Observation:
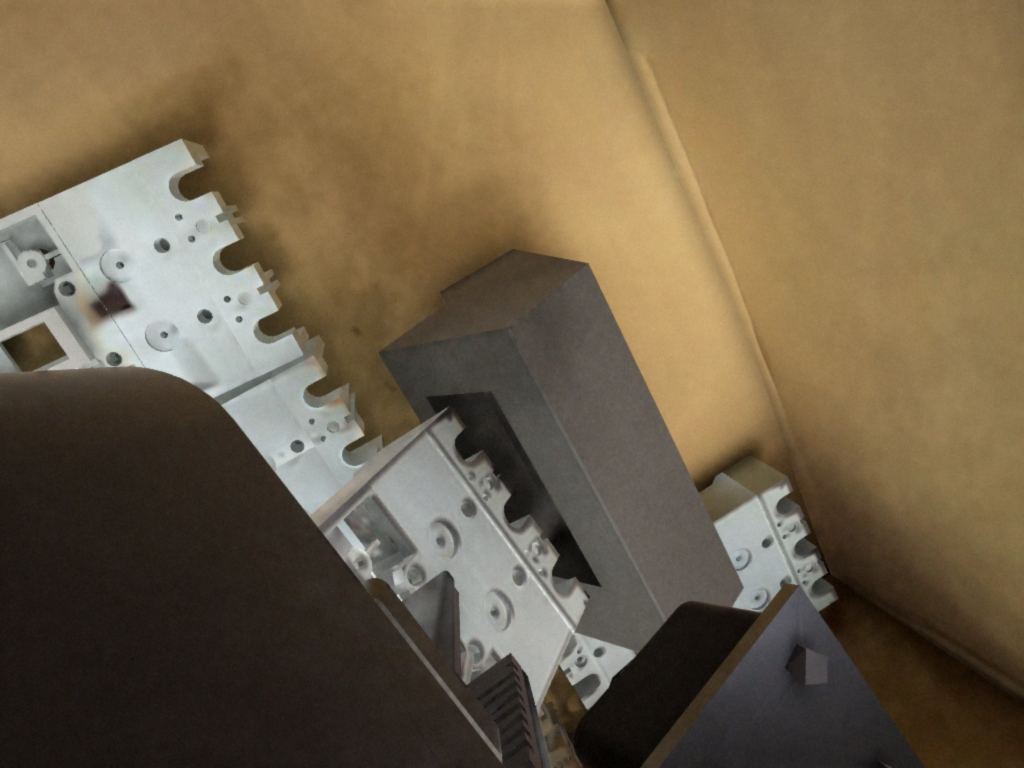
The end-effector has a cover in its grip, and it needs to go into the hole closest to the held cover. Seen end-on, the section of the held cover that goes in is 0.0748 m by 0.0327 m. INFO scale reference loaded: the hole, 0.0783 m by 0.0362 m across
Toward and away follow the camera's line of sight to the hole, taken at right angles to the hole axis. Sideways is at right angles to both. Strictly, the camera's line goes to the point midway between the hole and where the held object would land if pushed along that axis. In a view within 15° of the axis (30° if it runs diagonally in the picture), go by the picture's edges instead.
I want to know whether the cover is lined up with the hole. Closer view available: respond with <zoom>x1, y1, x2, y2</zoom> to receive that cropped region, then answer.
<zoom>230, 280, 630, 680</zoom>
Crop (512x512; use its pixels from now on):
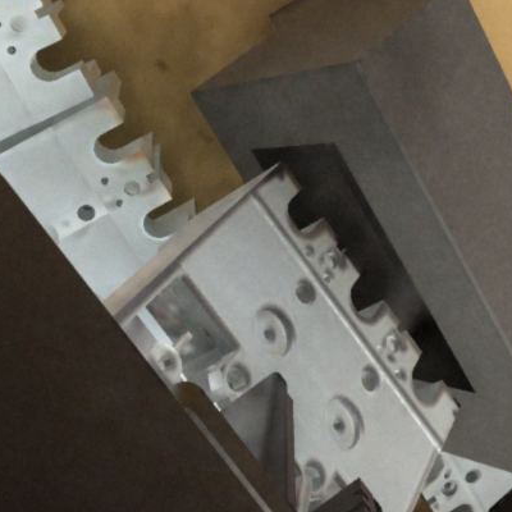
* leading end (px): x=325, y=308
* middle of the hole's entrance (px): x=362, y=270
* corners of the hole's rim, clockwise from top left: x=250, y=149, x=334, y=142, x=476, y=393, x=384, y=372
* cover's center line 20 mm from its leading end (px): x=290, y=356
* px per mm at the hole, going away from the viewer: 1.8
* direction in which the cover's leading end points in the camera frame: [0.37, -0.39, 0.84]
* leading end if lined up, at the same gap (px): x=324, y=308
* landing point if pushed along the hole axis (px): x=362, y=270
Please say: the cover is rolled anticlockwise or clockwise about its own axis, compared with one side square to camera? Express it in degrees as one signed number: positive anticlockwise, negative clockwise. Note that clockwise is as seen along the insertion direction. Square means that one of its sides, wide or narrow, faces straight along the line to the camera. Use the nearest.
-21
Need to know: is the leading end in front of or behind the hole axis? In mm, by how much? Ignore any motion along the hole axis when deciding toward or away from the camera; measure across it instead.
in front, 0.2 mm
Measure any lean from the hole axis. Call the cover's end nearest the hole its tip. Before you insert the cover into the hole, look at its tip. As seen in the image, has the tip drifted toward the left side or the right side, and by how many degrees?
The left side, 5 degrees
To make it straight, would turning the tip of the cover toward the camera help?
Yes
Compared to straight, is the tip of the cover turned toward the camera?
No
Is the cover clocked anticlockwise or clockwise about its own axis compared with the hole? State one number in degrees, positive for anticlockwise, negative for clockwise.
13
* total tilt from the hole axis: 24°
